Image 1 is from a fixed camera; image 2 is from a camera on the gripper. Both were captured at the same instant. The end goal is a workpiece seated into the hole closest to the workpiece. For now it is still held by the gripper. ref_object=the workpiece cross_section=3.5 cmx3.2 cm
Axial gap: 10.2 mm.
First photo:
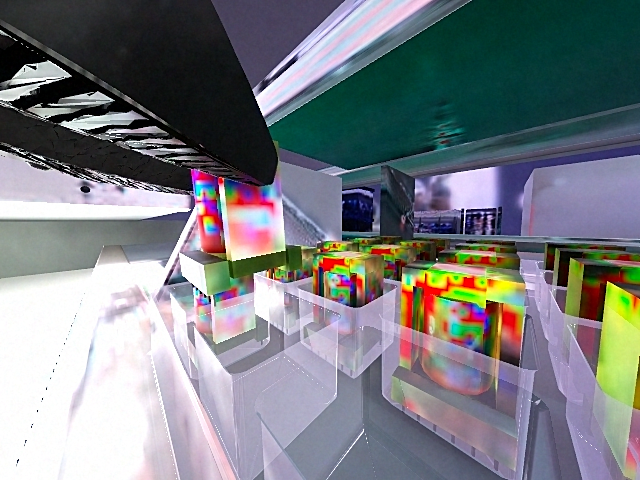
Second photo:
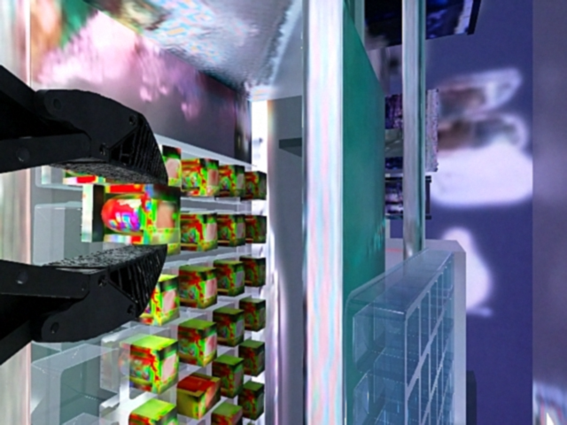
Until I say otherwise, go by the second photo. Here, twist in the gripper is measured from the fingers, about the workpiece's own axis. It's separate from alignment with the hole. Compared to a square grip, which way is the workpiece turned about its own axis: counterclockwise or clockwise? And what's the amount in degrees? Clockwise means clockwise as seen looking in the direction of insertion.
clockwise, 1°
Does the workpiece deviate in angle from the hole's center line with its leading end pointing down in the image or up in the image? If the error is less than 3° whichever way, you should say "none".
none
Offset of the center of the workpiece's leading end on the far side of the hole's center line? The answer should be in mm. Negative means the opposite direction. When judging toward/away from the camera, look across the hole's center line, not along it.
-2.2
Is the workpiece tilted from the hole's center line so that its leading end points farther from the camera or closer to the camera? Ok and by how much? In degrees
farther, 3°
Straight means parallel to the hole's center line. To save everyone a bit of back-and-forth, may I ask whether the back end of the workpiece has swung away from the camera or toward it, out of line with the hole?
Toward
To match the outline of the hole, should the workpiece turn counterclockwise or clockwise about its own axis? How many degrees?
0°
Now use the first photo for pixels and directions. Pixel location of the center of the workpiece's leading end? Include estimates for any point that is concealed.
(244, 283)
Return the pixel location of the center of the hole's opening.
(266, 316)
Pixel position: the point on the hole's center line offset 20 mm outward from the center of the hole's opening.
(264, 263)
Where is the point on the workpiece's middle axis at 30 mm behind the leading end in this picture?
(237, 208)
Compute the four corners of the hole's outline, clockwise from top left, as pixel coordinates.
(188, 317), (281, 290), (344, 316), (232, 378)
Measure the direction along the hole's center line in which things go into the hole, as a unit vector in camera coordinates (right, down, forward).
[0.01, 1.00, 0.08]
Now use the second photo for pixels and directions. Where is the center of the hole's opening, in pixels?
(96, 234)
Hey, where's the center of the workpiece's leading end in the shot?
(105, 213)
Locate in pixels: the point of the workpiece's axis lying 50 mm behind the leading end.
(164, 214)
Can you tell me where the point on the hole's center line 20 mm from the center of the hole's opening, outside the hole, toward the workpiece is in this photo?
(118, 235)
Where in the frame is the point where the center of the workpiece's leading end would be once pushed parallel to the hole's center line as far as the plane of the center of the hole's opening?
(93, 213)
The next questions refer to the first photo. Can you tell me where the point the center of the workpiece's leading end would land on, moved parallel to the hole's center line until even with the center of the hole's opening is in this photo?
(245, 307)
